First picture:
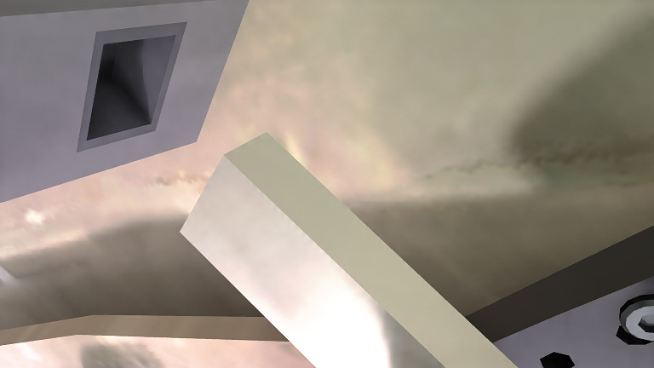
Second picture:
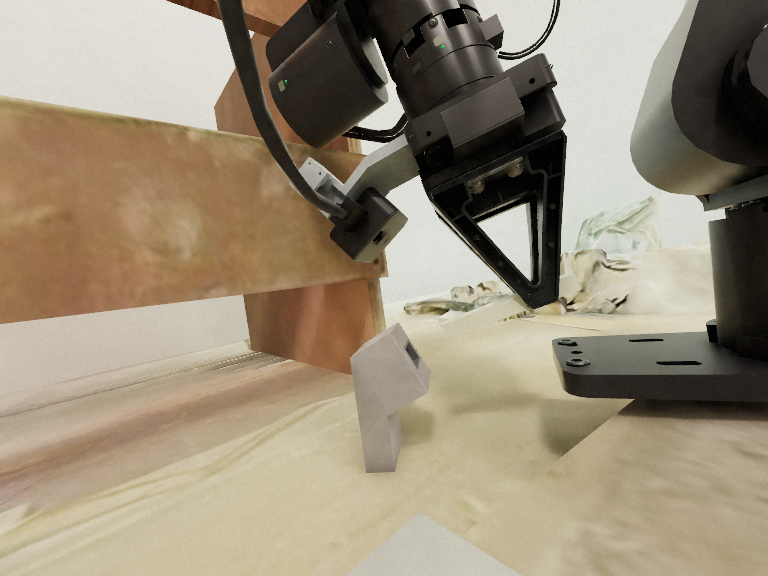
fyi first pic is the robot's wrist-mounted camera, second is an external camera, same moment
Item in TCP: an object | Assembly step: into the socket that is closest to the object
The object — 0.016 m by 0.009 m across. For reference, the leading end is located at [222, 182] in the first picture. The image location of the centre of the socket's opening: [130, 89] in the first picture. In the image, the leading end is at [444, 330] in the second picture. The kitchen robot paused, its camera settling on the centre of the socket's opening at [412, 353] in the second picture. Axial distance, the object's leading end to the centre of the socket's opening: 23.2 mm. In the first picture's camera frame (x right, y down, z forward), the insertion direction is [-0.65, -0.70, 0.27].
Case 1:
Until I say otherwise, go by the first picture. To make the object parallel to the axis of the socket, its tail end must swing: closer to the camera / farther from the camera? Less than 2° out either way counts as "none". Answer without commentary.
closer

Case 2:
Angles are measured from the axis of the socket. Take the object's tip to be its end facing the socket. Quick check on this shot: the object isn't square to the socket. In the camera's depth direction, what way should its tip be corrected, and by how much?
Away from the camera, 9°

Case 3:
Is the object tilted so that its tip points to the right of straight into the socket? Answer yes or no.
no

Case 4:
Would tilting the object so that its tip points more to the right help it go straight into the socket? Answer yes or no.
yes

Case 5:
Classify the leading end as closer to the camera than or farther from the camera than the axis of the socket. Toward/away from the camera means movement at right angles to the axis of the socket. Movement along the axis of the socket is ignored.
closer

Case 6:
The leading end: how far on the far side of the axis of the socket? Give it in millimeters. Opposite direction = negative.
-3.7

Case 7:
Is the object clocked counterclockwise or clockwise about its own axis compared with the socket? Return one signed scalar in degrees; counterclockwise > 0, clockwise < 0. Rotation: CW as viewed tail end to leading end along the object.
-4

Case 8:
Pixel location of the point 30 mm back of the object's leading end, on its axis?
[386, 341]

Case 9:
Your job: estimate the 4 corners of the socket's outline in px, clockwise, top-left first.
[103, 44], [176, 34], [151, 123], [86, 140]

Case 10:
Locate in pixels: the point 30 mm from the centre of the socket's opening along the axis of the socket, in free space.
[250, 232]

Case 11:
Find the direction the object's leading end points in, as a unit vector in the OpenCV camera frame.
[-0.73, -0.68, 0.11]

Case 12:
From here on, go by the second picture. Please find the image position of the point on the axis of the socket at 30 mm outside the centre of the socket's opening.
[455, 327]

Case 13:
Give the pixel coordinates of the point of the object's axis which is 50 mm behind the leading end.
[527, 298]

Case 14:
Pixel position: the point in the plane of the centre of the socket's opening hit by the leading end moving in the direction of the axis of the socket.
[412, 350]

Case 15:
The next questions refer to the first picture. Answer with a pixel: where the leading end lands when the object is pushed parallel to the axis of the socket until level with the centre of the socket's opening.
[127, 71]
